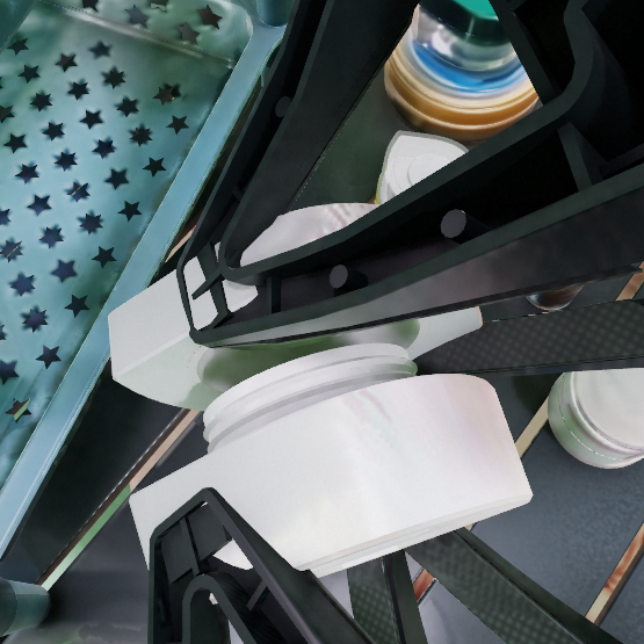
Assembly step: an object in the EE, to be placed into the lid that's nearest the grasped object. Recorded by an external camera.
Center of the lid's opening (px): (310, 355)
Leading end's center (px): (307, 390)
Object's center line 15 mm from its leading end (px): (335, 475)
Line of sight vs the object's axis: 74°
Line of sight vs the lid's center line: 69°
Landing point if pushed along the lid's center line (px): (301, 361)
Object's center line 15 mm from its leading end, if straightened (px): (326, 477)
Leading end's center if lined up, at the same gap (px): (316, 384)
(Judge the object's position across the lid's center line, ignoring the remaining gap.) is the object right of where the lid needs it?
no
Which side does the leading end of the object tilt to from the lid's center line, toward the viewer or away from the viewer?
Toward
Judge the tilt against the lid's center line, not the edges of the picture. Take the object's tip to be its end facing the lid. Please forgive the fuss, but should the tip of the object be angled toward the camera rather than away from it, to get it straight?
No
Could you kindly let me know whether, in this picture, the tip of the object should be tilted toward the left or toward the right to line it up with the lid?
The tip should be tilted toward the right.
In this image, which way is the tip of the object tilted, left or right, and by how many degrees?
Left, 6 degrees
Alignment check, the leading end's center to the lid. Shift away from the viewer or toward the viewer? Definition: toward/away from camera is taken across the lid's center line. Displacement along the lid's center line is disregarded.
Toward
